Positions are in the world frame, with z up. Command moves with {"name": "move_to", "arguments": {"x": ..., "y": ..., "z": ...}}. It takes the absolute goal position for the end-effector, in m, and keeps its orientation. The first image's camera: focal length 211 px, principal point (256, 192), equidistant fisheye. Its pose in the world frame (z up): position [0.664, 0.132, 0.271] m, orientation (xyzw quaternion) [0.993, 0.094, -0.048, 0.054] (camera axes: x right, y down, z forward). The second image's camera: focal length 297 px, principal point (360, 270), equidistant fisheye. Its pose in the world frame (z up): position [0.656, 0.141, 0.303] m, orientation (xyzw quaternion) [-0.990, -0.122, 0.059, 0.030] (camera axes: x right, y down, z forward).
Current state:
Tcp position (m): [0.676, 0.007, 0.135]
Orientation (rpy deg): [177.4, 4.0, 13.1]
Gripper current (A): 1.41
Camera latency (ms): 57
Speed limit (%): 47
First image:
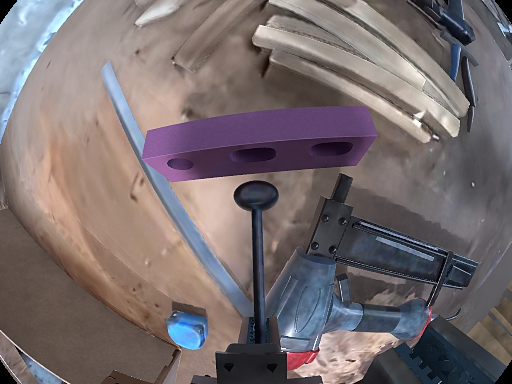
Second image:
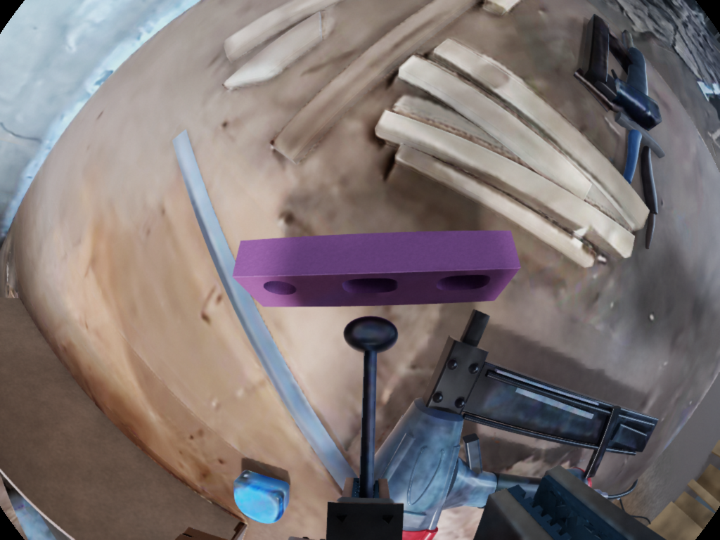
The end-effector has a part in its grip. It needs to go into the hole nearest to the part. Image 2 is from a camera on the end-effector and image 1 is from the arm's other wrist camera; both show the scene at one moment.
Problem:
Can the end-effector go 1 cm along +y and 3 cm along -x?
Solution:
{"name": "move_to", "arguments": {"x": 0.646, "y": 0.017, "z": 0.135}}

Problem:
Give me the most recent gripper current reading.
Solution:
1.41 A
